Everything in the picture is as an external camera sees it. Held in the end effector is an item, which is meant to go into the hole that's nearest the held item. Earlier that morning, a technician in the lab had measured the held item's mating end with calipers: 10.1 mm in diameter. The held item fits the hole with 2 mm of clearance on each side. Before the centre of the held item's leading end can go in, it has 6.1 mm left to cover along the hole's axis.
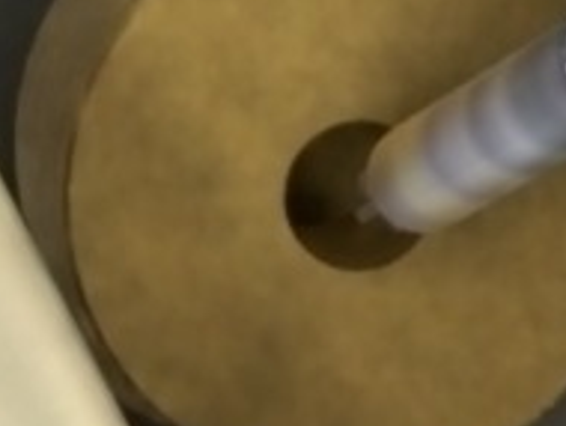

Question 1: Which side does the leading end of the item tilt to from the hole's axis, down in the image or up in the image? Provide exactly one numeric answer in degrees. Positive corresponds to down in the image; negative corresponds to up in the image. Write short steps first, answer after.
Leading end at (367, 209)
30 mm back along its center line: (485, 140)
If it were straight, that would be at (427, 261)
The difference has a component of 115.4 px up in the image
At about 11.43 px/mm, that's 115.4 / 11.43 = 10.1 mm
Its tail end leans asin(10.1 / 30) = 20° that way, so its leading end points down in the image
Answer: +20
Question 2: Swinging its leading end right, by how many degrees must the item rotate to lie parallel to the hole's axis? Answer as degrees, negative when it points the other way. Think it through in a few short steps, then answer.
Leading end at (367, 209)
30 mm back along its center line: (485, 140)
If it were straight, that would be at (427, 261)
The difference has a component of 62.4 px right
At about 11.35 px/mm, that's 62.4 / 11.35 = 5.5 mm
Its tail end leans asin(5.5 / 30) = 11° that way, so its leading end points left
Answer: +11
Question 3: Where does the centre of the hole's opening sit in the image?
(359, 196)
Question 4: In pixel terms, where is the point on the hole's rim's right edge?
(434, 194)
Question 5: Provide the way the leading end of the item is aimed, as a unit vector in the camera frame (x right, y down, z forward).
[-0.34, 0.20, 0.92]
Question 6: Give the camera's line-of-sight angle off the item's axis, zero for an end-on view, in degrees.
23 degrees
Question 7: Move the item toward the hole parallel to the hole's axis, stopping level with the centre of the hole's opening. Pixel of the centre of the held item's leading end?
(355, 199)
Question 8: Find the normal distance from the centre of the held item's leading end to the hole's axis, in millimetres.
0.5 mm
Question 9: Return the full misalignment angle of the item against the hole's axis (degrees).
23 degrees
